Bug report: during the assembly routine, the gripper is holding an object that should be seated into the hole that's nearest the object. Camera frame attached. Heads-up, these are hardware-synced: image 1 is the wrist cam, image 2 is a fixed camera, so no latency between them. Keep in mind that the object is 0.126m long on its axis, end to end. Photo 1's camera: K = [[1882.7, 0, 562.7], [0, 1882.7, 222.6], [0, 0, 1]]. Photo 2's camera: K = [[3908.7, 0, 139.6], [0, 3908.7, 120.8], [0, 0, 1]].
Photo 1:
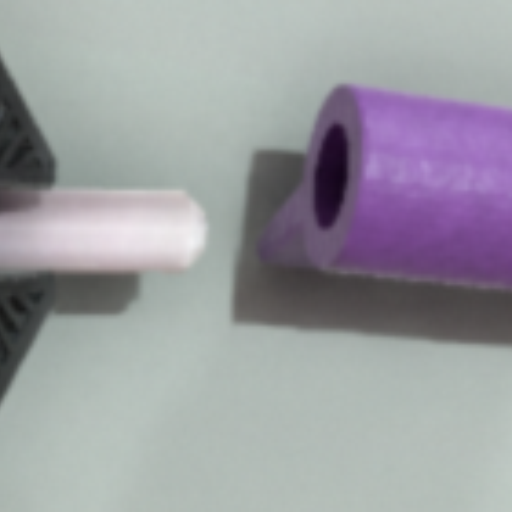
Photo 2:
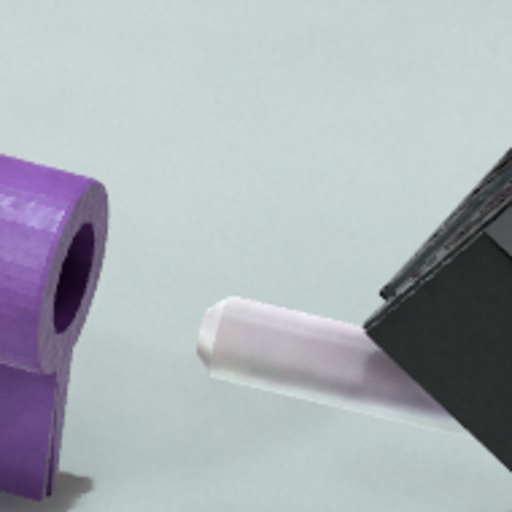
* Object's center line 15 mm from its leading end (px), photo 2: (340, 364)
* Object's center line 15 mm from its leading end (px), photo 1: (63, 230)
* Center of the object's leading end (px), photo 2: (202, 332)
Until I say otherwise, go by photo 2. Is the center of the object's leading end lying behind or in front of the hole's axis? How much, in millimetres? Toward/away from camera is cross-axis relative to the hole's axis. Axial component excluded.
8.7 mm behind
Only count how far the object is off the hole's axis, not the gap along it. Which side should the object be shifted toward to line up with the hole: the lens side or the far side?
the lens side
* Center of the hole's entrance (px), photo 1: (330, 176)
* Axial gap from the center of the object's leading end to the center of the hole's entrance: 12.9 mm
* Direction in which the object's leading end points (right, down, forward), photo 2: [-0.96, -0.22, 0.16]
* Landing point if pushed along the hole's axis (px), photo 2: (89, 300)
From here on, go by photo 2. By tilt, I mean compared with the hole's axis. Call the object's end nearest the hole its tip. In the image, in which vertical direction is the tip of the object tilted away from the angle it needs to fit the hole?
Down
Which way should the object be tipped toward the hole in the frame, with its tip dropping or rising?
rising
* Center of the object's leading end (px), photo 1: (200, 232)
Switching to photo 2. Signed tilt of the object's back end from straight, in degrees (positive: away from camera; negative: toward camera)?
+5°
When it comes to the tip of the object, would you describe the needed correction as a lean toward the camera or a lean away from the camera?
Away
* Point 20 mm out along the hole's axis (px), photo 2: (254, 327)
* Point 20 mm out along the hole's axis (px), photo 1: (154, 154)
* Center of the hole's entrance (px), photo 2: (74, 278)
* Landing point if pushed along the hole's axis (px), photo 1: (311, 244)
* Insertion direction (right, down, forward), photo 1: [0.90, 0.11, 0.42]
